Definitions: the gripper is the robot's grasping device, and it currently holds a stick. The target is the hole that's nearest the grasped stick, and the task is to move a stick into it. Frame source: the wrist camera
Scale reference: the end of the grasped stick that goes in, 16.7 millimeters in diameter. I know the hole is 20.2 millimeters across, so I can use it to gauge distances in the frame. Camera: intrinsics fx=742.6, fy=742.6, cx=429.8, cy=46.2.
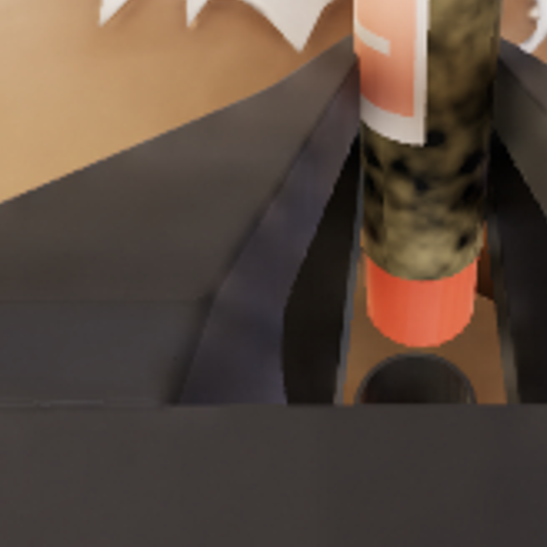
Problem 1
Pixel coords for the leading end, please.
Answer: (420, 304)
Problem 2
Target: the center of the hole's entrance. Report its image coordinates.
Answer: (415, 405)
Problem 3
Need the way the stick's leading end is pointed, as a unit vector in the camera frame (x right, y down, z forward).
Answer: [-0.03, 0.86, 0.51]
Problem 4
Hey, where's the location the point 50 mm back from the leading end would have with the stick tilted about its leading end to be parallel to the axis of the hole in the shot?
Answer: (428, 30)
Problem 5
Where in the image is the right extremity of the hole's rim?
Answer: (471, 406)
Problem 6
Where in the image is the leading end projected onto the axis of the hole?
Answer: (418, 293)
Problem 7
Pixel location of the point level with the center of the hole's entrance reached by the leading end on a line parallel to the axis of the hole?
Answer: (417, 417)
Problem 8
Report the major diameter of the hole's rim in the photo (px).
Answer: 112 px
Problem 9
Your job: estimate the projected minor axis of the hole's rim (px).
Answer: 103 px
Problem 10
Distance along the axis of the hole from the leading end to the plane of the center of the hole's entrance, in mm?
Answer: 29.4 mm
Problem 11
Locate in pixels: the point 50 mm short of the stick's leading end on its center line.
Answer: (428, 30)
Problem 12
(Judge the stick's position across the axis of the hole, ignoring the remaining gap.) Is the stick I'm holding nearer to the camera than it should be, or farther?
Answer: It's nearer than it should be.
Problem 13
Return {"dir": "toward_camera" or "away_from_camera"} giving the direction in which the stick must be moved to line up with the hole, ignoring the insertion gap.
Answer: {"dir": "away_from_camera"}
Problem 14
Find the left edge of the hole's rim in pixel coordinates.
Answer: (359, 403)
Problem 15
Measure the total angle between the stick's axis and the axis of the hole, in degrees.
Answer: 0°
